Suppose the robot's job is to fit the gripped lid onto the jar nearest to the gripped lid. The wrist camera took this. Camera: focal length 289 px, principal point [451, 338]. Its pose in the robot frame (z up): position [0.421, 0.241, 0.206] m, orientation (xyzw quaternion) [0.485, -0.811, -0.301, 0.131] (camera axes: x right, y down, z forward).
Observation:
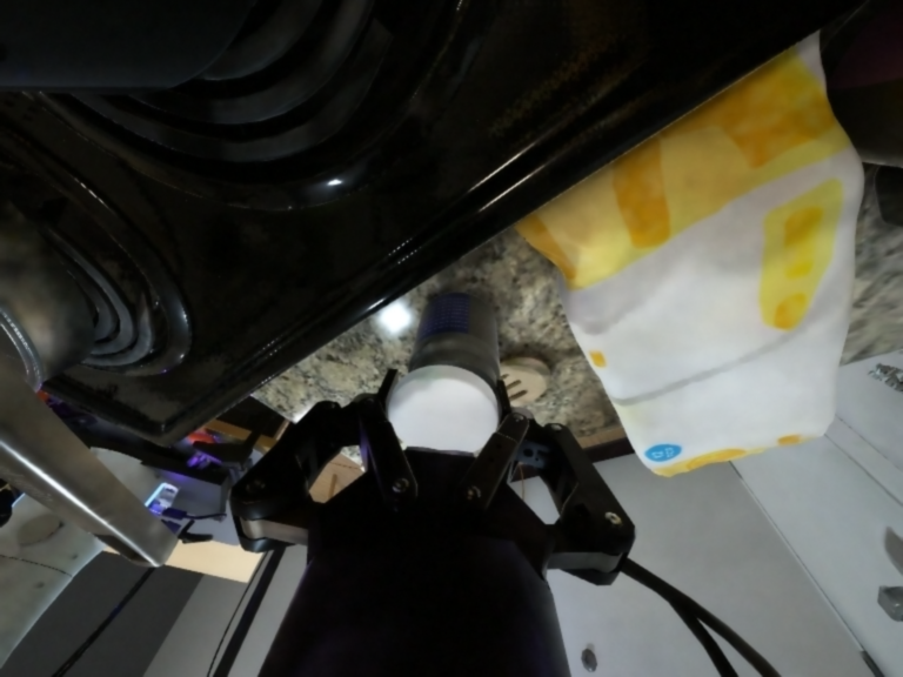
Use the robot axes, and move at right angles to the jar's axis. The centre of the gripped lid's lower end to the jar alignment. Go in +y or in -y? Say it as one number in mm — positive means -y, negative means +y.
3.4
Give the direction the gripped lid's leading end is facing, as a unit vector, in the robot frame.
[-0.10, 0.07, -0.99]
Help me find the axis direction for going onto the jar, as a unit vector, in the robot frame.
[0.00, 0.00, -1.00]
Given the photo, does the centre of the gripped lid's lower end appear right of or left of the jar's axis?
left
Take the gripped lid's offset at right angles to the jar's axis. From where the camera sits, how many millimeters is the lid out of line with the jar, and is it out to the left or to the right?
4.2 mm, to the left
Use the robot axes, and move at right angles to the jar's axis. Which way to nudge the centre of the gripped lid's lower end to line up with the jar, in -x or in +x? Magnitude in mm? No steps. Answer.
2.4 mm -x
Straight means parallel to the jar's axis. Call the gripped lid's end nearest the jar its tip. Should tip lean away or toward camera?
toward
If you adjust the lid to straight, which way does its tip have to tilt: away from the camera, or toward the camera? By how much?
Toward the camera, 7.1 degrees
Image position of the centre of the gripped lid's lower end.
[443, 407]
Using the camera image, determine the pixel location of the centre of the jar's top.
[452, 394]
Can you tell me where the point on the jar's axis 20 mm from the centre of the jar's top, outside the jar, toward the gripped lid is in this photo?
[449, 420]
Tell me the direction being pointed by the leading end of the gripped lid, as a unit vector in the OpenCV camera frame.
[0.06, -0.51, 0.86]
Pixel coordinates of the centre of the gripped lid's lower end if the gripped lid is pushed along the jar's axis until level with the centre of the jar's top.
[445, 393]
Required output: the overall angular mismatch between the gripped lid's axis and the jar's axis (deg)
7.1
